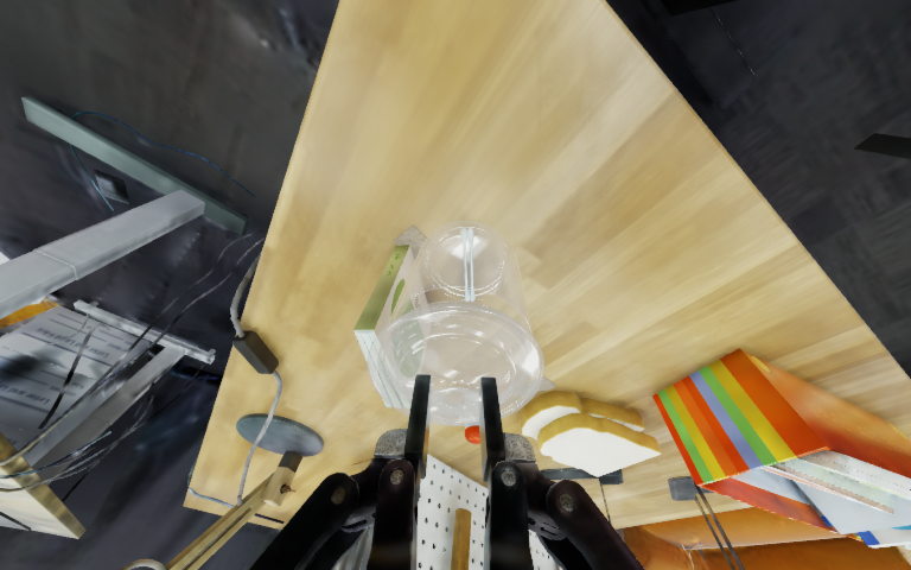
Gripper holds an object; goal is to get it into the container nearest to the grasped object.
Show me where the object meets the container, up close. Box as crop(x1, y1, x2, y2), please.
crop(300, 200, 590, 490)
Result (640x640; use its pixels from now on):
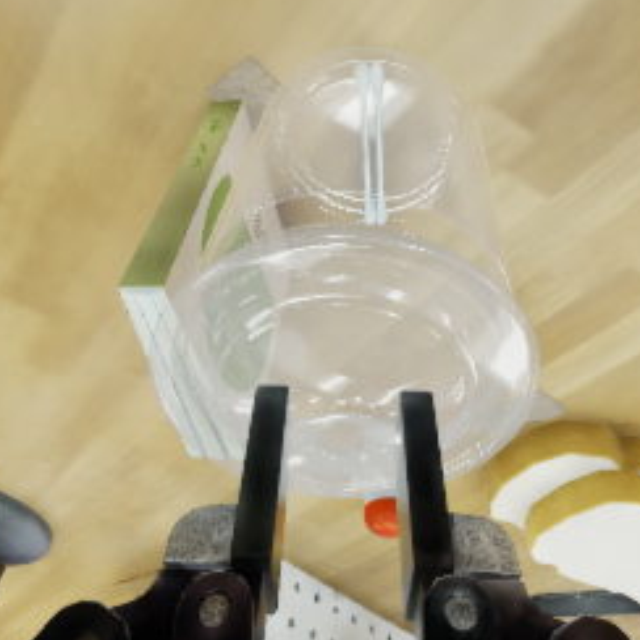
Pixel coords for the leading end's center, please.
[345, 352]
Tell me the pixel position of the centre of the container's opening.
[352, 313]
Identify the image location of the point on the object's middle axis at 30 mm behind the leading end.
[342, 457]
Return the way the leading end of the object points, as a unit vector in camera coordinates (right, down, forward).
[0.02, -0.54, 0.84]
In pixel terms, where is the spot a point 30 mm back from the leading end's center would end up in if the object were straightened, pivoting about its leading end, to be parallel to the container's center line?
[333, 464]
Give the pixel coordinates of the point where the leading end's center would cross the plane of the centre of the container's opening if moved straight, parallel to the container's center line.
[350, 301]
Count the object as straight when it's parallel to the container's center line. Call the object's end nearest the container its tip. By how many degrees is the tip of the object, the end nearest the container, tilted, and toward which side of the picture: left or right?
3° to the left
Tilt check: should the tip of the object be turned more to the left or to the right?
right
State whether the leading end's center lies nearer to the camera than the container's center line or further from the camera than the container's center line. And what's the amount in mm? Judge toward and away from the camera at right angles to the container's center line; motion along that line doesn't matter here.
Nearer, 4.7 mm
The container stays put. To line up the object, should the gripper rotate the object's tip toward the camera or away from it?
Rotate the tip 6° toward the camera.
